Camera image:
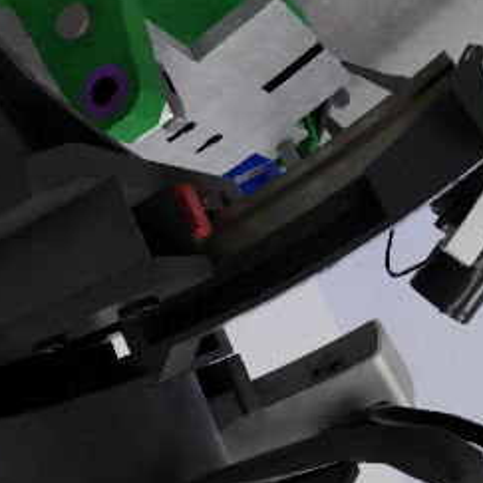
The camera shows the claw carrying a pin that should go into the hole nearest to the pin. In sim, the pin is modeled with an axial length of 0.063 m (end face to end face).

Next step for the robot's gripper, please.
Tilt the pin's tail end 2.3 degrees toward the bottom of the picture, pivoting on its leading end. Move the pin 6 mm toward the top of the picture and 3 mm to the far side. Then push it straight in.
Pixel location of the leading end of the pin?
(40, 82)
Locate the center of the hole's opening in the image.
(104, 91)
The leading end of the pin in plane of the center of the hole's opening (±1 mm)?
No
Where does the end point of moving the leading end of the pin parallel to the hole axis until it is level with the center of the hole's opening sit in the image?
(102, 109)
